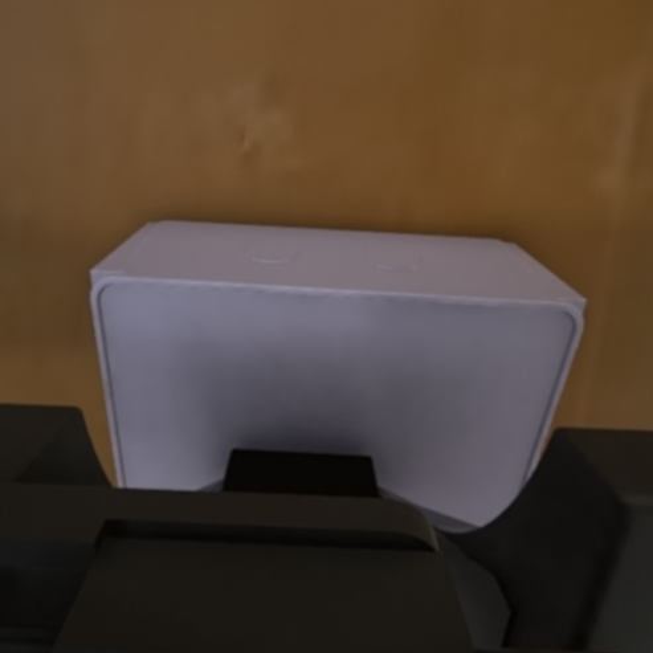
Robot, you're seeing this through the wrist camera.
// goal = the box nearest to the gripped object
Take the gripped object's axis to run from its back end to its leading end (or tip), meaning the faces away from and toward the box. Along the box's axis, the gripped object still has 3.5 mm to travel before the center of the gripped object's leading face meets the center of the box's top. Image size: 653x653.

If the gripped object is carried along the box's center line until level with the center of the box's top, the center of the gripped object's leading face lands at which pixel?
(300, 471)
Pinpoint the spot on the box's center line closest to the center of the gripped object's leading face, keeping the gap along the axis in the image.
(320, 468)
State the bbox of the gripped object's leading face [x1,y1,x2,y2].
[230, 445, 372, 512]
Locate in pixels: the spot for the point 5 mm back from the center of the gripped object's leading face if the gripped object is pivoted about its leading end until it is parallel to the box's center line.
(299, 493)
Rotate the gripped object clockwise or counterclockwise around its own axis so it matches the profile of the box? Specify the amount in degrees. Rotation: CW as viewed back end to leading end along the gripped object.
1° clockwise
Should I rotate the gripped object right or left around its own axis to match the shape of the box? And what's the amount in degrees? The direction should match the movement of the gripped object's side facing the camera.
1° right
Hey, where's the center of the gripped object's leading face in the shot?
(300, 479)
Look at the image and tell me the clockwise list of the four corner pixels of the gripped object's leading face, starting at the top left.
(230, 445), (372, 453), (367, 512), (230, 505)
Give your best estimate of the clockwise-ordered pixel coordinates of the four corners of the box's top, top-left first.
(95, 279), (580, 309), (486, 592), (135, 565)
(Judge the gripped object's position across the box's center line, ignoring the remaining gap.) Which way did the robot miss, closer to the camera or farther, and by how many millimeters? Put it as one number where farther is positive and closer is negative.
+6.0 mm
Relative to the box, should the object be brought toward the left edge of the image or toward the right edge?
It should be brought toward the right edge.
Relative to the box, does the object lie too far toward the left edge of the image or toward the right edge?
It lies too far toward the left edge.
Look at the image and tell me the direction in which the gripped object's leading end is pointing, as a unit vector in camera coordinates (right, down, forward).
[0.03, -0.22, 0.97]
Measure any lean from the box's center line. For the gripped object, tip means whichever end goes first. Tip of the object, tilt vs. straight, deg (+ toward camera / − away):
-7°
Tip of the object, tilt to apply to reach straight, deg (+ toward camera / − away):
7°
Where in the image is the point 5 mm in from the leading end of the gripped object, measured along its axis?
(299, 491)
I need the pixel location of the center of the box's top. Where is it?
(320, 459)
